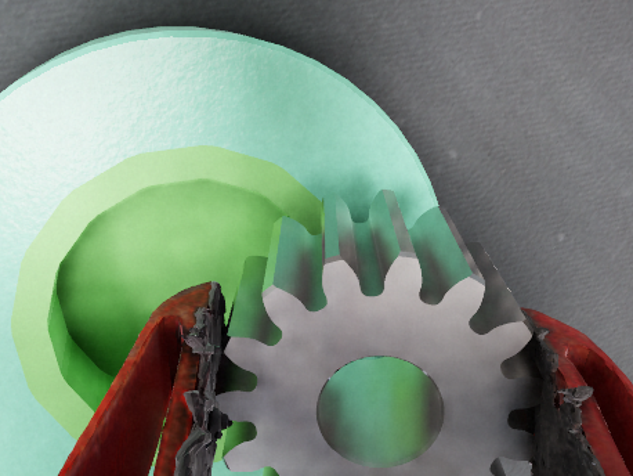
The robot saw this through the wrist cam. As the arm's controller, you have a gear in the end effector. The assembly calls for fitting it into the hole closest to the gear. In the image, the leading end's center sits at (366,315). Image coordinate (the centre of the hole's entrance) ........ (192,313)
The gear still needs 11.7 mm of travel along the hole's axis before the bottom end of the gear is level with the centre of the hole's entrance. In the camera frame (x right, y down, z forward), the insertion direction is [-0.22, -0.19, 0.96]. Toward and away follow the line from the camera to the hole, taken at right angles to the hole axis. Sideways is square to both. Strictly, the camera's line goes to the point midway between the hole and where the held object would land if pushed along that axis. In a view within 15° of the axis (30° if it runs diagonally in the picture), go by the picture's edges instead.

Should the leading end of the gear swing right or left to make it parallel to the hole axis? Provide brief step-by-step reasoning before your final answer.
Leading end at (366,315)
20 mm back along its center line: (376,388)
If it were straight, that would be at (416,380)
The difference has a component of 39.5 px left
At about 7.59 px/mm, that's 39.5 / 7.59 = 5.2 mm
Its rear end leans asin(5.2 / 20) = 15° that way, so its leading end points right
=> Left
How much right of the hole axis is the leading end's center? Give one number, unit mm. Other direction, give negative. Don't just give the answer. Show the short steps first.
Leading end at (366,315), hole at (192,313)
Gap along the axis ≈ 11.7 mm
Pushed straight in, it lands at (343,287)
Its miss has a component of 146.9 px right
Scale that way ≈ 5.89 px/mm
Offset = 146.9 / 5.89 = 24.9 mm
=> 24.9
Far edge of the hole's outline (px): (249,420)
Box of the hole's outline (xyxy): [48, 181, 323, 437]
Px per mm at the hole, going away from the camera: 5.5
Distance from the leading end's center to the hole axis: 26.5 mm
